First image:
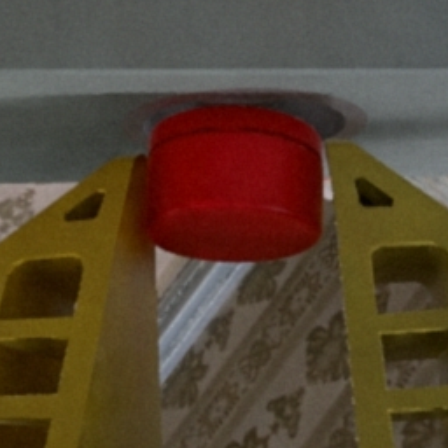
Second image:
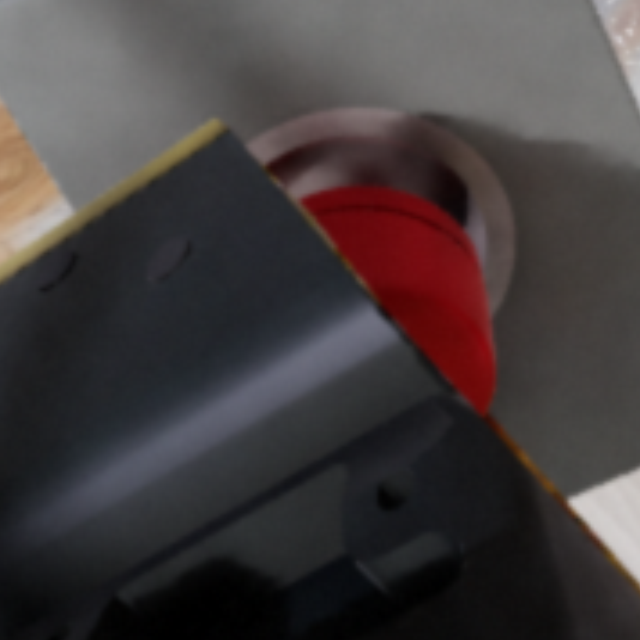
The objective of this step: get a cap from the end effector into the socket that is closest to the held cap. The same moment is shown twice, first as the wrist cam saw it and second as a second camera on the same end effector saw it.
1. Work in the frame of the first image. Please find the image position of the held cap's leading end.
(235, 144)

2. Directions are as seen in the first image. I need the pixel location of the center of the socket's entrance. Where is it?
(243, 128)

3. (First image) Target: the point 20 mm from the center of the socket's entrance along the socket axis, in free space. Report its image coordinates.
(247, 244)

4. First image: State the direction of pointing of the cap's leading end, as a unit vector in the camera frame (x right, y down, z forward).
[0.00, -0.91, 0.42]

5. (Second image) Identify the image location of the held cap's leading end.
(361, 279)

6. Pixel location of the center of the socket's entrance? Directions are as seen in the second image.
(350, 258)

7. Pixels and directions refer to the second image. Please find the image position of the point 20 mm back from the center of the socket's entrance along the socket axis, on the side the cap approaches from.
(375, 364)

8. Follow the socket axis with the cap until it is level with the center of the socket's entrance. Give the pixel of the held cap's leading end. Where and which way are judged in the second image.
(358, 266)

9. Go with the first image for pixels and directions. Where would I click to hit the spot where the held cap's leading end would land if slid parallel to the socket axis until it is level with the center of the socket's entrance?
(234, 129)

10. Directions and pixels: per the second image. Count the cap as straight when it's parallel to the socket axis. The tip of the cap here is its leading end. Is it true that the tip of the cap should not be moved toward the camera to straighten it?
Yes

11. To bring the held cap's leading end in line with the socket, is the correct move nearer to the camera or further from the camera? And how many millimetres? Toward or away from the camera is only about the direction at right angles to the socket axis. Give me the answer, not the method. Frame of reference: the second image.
Nearer, 1.4 mm

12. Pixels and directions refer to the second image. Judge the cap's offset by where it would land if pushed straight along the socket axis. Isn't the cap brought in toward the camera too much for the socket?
No

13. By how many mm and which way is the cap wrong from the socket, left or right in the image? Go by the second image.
0.8 mm right

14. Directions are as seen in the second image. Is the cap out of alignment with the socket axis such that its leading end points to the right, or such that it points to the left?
Right

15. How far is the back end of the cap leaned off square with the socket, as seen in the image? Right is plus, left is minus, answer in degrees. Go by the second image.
-8°

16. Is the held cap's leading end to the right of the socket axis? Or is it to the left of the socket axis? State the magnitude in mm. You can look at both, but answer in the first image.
Left, 1.5 mm

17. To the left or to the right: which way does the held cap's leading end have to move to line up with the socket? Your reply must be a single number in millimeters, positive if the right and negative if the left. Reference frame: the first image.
+1.5
